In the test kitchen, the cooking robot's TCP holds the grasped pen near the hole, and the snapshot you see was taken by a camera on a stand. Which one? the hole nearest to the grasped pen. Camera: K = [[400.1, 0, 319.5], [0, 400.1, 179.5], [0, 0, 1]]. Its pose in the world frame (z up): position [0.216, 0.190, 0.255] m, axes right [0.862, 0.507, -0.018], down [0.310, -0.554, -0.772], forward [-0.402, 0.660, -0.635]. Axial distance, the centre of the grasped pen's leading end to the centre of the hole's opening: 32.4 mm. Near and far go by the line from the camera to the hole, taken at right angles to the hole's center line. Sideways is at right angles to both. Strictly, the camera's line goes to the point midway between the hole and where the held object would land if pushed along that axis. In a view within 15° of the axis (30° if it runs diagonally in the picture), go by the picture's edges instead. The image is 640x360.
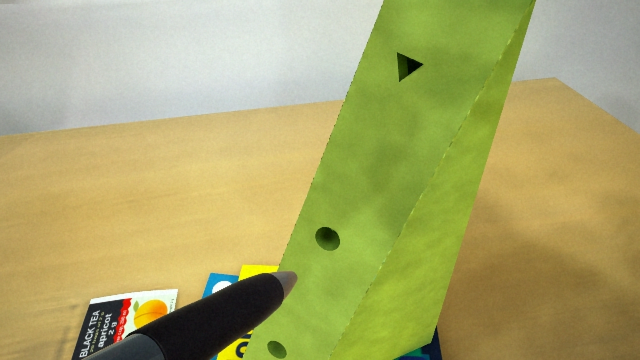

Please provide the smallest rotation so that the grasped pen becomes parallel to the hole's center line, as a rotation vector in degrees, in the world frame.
[18, 3, 2]
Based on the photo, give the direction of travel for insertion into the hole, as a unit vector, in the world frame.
[-0.11, 0.95, -0.28]
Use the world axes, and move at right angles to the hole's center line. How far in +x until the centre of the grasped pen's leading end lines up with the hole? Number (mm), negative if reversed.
-1.6
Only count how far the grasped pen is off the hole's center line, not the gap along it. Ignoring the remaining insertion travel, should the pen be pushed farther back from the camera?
Yes.
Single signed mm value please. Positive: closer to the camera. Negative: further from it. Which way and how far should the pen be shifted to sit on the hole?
-5.9
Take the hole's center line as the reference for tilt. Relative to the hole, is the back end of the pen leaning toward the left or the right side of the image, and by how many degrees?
Toward the left side, 10 degrees
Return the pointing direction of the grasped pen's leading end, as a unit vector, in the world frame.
[-0.05, 0.82, -0.57]
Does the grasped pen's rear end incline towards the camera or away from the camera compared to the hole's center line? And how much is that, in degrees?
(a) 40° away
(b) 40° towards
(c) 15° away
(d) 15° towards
d
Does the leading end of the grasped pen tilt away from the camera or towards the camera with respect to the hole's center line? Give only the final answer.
Away
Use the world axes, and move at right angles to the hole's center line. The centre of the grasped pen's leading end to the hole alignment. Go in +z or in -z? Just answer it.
-z
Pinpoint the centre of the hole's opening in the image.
[327, 239]
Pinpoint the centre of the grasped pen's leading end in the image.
[291, 277]
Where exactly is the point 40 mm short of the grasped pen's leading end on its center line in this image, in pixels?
[196, 332]
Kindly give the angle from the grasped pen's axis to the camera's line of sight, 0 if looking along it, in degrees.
31°
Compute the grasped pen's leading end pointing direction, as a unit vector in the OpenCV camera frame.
[0.38, -0.03, 0.92]
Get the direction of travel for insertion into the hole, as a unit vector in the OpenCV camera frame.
[0.40, -0.34, 0.85]
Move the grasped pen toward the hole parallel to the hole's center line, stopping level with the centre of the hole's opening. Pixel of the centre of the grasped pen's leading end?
[333, 226]
